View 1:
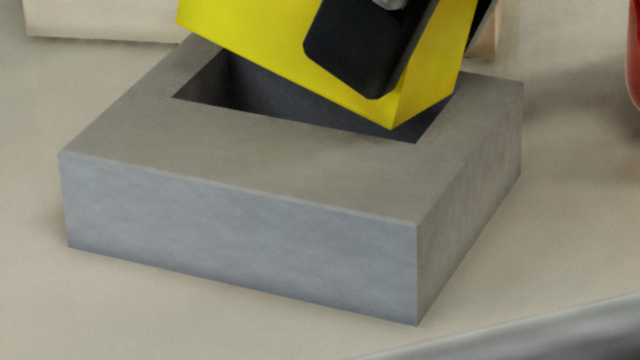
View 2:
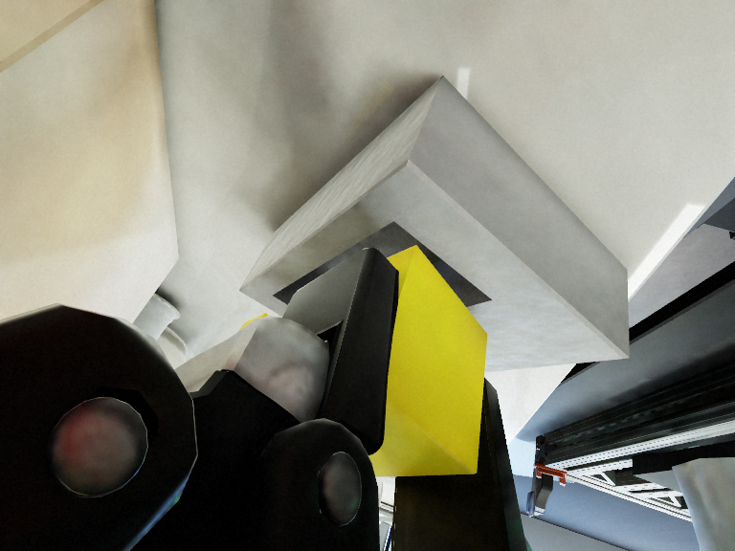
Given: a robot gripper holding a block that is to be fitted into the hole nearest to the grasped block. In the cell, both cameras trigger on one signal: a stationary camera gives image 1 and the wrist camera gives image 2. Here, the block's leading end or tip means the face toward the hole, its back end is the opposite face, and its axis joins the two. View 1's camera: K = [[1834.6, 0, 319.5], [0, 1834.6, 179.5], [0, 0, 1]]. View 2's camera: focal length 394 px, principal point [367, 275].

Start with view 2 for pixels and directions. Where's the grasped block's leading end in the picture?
[351, 325]

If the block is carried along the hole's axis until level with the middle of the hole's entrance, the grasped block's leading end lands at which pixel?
[362, 298]

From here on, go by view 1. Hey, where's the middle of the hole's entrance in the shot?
[315, 92]

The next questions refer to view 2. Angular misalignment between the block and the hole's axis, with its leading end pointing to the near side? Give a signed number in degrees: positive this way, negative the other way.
-14

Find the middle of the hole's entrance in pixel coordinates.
[362, 297]

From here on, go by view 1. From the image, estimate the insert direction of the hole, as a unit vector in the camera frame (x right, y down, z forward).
[0.03, 0.86, 0.51]

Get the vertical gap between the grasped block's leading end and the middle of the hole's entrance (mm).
9 mm

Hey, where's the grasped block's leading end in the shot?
[313, 59]

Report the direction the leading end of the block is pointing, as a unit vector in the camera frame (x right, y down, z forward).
[-0.21, 0.85, 0.49]

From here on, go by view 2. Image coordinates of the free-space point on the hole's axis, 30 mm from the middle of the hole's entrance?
[319, 405]

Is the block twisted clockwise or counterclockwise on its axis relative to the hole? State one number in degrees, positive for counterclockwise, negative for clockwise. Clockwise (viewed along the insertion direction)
-9

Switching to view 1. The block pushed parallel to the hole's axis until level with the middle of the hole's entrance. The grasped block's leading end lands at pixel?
[314, 92]

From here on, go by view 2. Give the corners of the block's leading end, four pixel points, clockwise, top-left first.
[245, 320], [416, 242], [487, 332], [311, 377]
